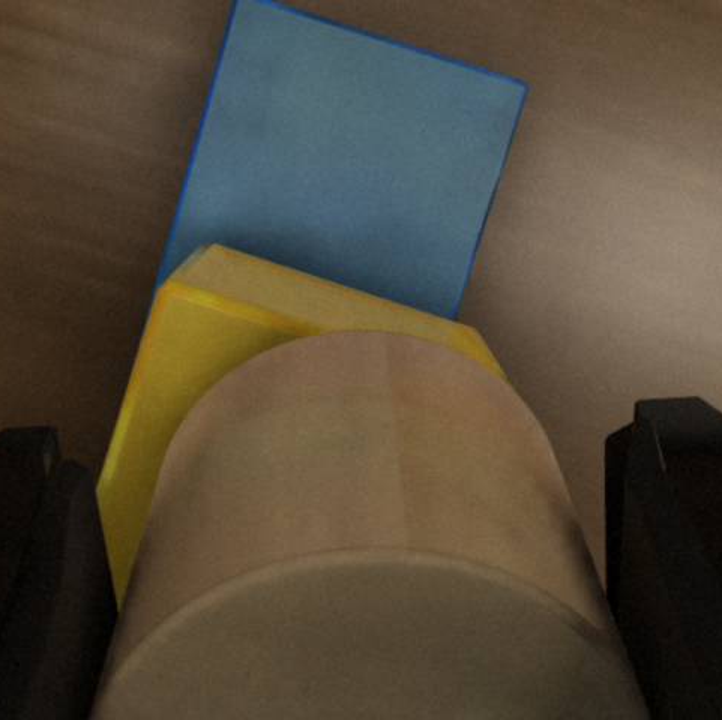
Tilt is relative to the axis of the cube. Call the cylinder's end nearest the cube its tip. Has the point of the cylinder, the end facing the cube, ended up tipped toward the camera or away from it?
Toward the camera
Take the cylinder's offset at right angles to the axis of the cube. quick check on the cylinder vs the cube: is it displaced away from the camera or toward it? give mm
toward the camera, 1.2 mm
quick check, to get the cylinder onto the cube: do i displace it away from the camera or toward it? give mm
away from the camera, 1.2 mm
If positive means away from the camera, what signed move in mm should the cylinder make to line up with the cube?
+1.2 mm
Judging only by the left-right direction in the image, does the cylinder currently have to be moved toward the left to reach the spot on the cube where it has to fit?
Yes
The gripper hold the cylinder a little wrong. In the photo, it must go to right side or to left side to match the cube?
Left side
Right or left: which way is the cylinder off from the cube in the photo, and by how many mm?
Right, 5.6 mm
